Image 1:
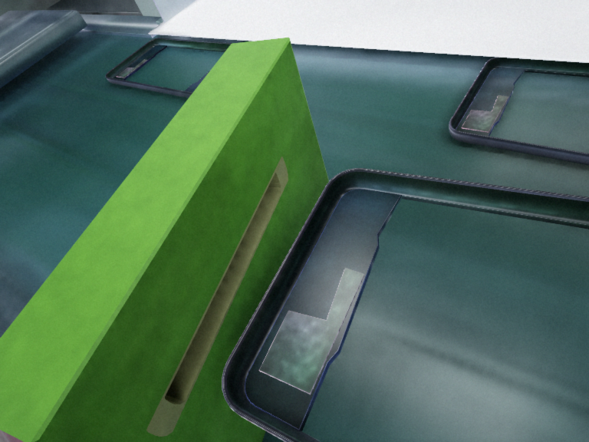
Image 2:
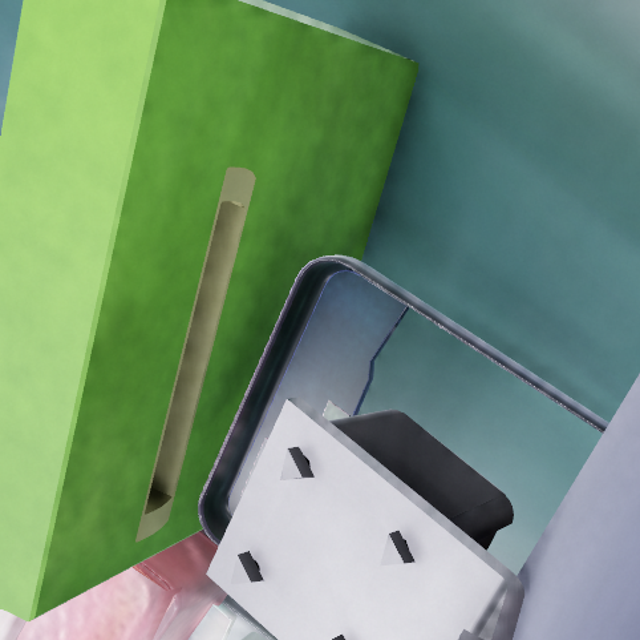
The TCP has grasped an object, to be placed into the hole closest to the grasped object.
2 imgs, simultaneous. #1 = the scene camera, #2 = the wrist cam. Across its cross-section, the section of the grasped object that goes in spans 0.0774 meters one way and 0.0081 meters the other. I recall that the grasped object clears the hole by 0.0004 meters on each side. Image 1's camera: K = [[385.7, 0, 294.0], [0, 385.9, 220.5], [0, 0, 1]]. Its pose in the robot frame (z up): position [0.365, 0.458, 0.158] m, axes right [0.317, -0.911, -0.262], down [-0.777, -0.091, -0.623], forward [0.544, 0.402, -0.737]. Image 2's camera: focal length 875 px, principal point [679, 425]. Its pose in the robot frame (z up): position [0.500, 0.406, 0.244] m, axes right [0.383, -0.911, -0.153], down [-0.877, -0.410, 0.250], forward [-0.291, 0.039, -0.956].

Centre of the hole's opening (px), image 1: [235, 272]
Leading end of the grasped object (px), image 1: [286, 268]
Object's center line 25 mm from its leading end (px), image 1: [368, 292]
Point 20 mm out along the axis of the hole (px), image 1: [295, 282]
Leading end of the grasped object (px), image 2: [255, 387]
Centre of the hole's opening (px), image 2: [194, 363]
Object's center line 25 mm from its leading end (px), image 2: [348, 448]
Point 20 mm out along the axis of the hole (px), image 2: [272, 399]
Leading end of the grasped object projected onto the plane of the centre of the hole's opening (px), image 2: [187, 356]
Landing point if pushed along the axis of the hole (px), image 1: [235, 260]
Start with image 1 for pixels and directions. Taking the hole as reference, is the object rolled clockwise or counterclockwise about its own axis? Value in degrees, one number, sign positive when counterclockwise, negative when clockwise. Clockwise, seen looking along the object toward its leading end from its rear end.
+1
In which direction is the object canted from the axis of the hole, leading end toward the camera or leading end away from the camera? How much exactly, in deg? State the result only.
5 deg away
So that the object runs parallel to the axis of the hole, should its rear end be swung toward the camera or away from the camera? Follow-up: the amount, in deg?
5 deg away
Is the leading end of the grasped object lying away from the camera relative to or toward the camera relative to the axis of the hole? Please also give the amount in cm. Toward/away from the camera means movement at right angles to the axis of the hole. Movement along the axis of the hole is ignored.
0.16 cm toward
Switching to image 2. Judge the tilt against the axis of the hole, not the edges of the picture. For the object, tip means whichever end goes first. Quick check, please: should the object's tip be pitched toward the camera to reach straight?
No
